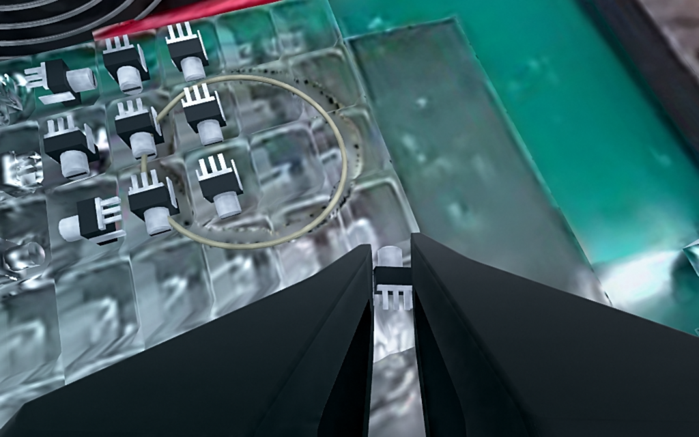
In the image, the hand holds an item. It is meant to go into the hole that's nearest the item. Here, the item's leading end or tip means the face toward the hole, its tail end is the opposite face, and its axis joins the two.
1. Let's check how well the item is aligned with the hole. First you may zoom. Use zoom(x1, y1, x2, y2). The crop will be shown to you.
zoom(280, 180, 480, 380)
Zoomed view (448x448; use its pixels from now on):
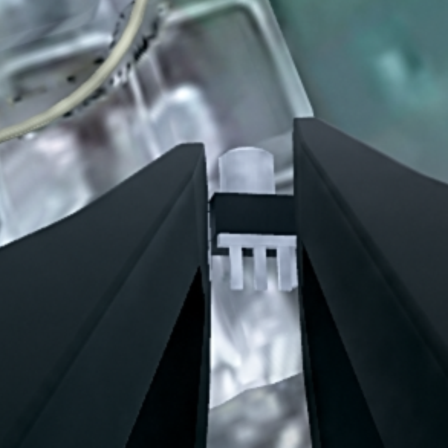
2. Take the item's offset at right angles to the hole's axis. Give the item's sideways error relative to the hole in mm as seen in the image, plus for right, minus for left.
-5 mm
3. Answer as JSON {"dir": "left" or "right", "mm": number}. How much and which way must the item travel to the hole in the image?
{"dir": "right", "mm": 5}
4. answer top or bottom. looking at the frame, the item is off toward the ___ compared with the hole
top
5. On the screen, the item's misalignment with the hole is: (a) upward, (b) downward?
(a) upward
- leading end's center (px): (240, 237)
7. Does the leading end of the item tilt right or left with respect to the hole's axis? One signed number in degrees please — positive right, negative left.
-4.6
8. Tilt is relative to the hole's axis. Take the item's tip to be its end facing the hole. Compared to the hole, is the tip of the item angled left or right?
Left.
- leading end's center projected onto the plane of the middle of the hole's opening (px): (238, 239)
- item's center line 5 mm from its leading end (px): (249, 225)
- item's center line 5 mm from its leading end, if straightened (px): (246, 229)
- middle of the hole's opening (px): (284, 258)
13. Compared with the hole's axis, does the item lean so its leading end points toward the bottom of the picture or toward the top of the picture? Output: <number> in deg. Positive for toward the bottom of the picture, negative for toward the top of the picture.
4.5
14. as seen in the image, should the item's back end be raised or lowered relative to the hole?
it should be lowered.
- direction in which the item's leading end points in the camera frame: [-0.13, 0.41, 0.90]
